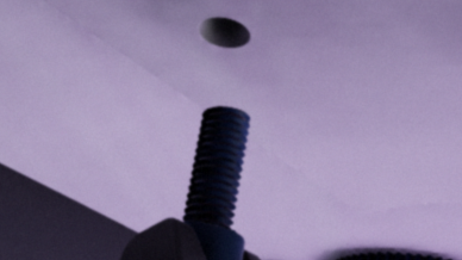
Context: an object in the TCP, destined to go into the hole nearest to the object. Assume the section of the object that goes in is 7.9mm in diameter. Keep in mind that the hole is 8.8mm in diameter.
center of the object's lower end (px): [226, 116]
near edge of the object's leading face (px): [229, 106]
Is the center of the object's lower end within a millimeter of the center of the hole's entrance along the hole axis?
no
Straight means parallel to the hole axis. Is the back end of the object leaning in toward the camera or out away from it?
away
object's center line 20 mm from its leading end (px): [205, 233]
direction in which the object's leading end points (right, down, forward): [0.19, -0.93, 0.31]
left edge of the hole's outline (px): [198, 28]
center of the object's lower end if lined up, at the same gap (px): [206, 113]
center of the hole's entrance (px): [223, 33]
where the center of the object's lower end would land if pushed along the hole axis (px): [243, 36]
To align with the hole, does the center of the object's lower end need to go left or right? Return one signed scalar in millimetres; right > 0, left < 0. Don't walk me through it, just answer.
-3.4
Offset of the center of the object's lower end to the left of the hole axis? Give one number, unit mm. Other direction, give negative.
-3.4
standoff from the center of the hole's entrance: 15.5 mm
